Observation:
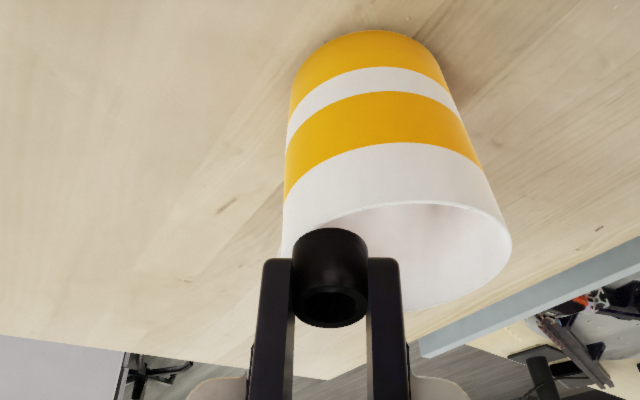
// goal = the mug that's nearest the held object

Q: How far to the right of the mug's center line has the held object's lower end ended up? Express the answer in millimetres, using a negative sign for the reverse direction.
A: -18

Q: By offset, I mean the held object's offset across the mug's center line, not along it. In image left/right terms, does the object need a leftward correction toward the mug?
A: No

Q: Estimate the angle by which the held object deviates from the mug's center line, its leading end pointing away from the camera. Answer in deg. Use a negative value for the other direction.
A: 10.3

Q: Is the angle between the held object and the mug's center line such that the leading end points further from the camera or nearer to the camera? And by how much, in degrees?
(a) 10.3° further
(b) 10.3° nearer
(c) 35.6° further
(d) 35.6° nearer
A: a

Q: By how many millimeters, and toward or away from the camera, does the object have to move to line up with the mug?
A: 24 mm away from the camera.

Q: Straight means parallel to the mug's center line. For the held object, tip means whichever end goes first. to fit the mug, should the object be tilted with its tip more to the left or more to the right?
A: left

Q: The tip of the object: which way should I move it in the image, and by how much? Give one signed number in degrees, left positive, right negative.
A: 2.4°

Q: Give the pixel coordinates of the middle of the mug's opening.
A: (393, 269)

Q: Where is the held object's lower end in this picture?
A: (330, 253)

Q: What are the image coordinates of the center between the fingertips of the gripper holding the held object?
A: (330, 279)

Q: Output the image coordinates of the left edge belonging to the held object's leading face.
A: (292, 256)

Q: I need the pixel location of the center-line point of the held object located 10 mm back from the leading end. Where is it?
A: (330, 283)

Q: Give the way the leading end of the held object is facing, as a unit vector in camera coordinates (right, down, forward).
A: [0.02, -0.68, 0.74]

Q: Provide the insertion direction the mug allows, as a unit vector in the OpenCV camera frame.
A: [-0.05, -0.79, 0.61]

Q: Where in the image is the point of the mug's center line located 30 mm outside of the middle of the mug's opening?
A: (410, 365)

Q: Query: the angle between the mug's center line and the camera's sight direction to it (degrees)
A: 62.3

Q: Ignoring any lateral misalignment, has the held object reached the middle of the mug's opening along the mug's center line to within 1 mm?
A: no

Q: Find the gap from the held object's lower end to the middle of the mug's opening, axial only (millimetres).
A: 6

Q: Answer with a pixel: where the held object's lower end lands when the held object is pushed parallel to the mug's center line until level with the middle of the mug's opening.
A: (328, 235)

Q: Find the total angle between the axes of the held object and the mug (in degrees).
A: 10.5
